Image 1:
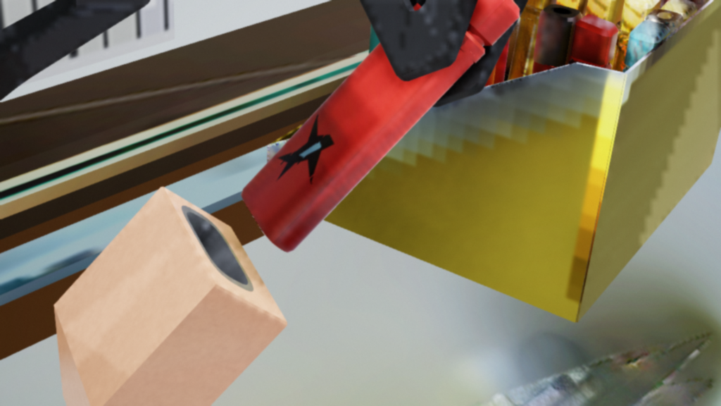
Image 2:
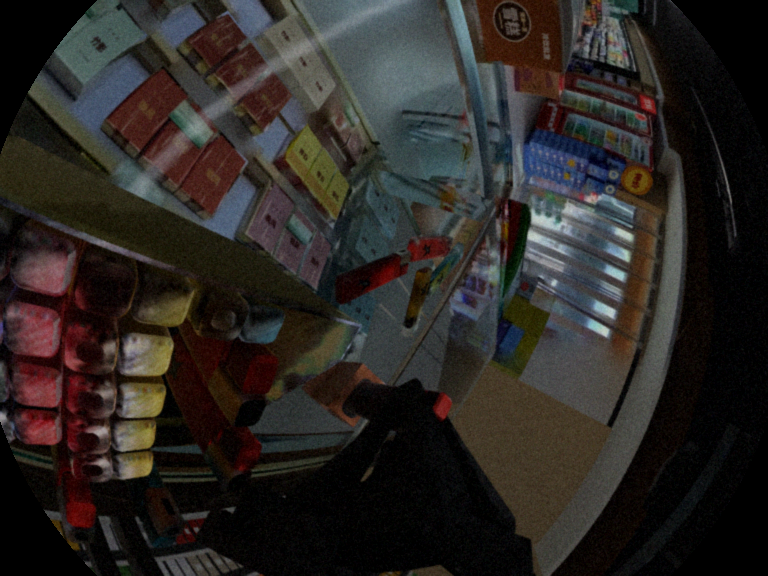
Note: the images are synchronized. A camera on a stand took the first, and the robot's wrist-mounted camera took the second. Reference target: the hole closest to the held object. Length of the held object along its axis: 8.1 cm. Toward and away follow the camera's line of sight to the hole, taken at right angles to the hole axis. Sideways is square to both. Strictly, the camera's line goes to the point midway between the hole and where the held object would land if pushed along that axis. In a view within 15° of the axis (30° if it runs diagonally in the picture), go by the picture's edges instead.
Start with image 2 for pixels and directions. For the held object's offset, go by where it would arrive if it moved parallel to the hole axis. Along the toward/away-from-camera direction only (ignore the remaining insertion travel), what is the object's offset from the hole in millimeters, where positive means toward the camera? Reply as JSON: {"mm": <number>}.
{"mm": 7}

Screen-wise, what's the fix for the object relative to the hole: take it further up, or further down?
Take it further down on the screen.
